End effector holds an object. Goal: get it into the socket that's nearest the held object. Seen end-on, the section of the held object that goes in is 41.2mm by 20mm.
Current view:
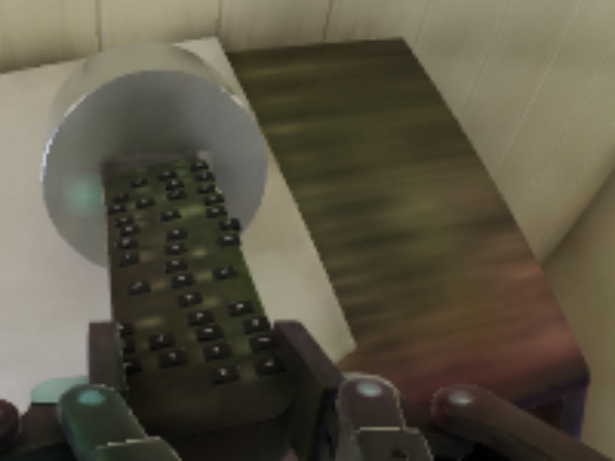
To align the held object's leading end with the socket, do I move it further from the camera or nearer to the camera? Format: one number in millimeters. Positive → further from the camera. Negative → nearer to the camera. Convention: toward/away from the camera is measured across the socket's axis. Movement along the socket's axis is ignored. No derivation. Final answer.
0

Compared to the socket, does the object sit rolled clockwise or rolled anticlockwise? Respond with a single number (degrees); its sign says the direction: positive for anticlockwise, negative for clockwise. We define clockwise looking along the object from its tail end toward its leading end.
+10

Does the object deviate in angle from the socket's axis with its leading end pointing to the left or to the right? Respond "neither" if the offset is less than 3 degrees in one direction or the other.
neither

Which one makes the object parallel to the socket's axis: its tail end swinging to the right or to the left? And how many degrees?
1 degree right

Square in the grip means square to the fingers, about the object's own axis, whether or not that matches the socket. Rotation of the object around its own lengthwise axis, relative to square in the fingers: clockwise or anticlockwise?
anticlockwise

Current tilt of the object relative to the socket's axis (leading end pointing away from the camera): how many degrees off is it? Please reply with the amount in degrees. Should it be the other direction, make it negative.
+1

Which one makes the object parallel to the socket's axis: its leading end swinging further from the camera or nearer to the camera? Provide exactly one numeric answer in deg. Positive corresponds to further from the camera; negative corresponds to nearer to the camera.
-1
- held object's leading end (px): (157, 183)
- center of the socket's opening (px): (156, 181)
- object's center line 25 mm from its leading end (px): (163, 212)
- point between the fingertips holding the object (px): (191, 355)
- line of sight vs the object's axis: 26 degrees

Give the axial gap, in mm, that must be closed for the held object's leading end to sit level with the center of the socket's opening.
Can't tell exactly from this far: about 0 to 16 mm. A closer look would settle it.
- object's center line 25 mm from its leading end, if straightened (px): (165, 213)
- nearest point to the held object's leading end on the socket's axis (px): (157, 183)
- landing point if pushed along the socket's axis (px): (156, 180)
